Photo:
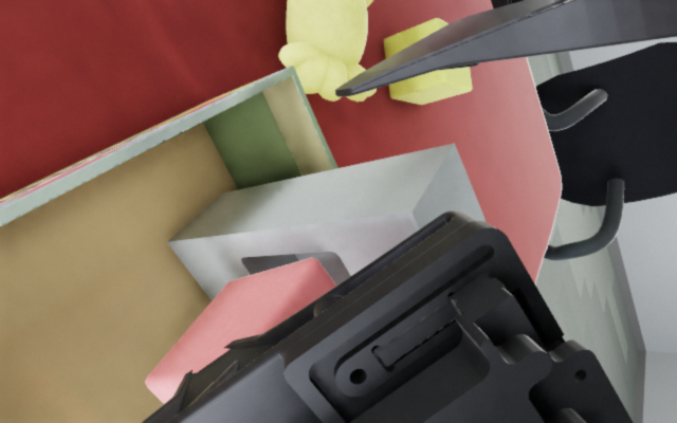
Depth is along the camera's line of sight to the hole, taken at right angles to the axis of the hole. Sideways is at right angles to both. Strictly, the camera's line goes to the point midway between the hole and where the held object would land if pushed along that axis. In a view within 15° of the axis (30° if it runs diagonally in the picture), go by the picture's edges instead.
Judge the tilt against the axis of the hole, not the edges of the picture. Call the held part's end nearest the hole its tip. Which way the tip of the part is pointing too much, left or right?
It points too much to the left.
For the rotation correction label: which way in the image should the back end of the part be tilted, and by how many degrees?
Left, 2°
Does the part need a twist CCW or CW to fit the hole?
It needs an 8° twist CW.
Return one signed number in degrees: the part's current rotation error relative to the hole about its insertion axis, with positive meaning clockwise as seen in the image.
-8
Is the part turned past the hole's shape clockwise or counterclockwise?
counterclockwise
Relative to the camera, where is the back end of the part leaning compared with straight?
Toward the camera
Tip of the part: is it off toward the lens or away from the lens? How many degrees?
Away from the lens, 3°
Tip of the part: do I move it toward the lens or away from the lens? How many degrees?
Toward the lens, 3°
